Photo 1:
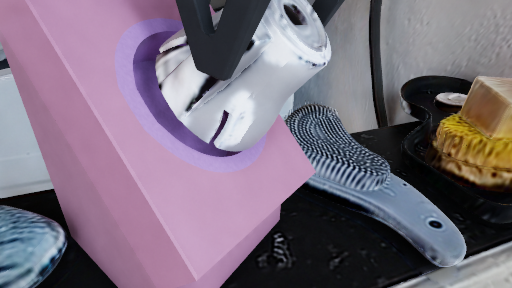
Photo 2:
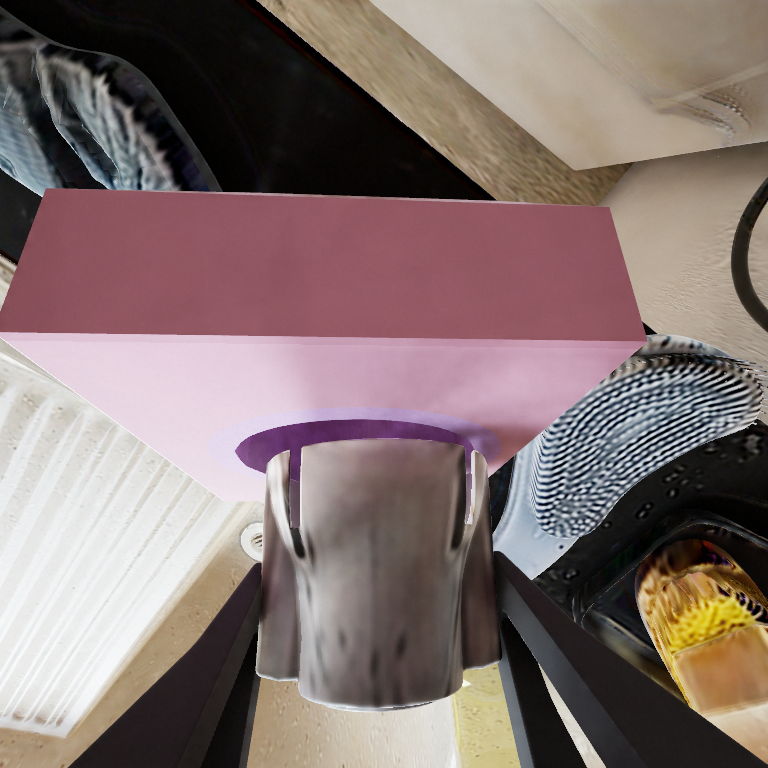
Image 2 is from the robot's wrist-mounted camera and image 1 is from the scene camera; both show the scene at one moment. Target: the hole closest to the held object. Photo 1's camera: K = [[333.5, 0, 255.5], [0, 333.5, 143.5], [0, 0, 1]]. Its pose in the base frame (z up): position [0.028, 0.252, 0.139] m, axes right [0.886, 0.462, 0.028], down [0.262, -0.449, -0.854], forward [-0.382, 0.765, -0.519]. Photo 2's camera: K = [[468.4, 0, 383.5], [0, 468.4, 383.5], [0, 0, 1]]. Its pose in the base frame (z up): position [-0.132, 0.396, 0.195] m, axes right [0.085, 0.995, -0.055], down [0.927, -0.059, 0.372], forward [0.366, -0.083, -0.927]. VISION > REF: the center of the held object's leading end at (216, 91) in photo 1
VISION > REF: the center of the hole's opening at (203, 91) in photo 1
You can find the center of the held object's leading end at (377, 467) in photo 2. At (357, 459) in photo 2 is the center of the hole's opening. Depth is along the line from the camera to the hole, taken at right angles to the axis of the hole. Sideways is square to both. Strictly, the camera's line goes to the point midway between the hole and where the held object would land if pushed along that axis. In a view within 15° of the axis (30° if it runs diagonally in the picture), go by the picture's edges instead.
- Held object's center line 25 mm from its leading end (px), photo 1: (248, 62)
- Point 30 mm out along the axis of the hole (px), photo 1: (241, 53)
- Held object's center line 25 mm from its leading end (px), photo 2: (381, 556)
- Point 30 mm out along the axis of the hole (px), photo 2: (357, 570)
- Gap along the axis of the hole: 0.15 cm
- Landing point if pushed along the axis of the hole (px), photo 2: (377, 462)
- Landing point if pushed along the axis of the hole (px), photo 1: (214, 93)
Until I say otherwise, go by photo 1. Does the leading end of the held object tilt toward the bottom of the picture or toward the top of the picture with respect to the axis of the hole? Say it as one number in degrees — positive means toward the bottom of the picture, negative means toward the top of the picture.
-1
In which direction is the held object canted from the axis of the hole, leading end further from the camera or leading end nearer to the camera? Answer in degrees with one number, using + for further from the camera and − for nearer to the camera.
-1
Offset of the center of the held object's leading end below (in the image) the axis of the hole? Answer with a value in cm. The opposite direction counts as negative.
0.44
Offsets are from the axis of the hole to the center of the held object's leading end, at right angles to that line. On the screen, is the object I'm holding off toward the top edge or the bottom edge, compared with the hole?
bottom
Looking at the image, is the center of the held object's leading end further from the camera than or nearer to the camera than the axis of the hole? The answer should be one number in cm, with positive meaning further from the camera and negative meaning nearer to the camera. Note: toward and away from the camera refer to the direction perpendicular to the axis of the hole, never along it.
0.49
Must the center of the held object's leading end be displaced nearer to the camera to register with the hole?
Yes
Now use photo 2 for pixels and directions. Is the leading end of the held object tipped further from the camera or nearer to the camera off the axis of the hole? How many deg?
1° nearer
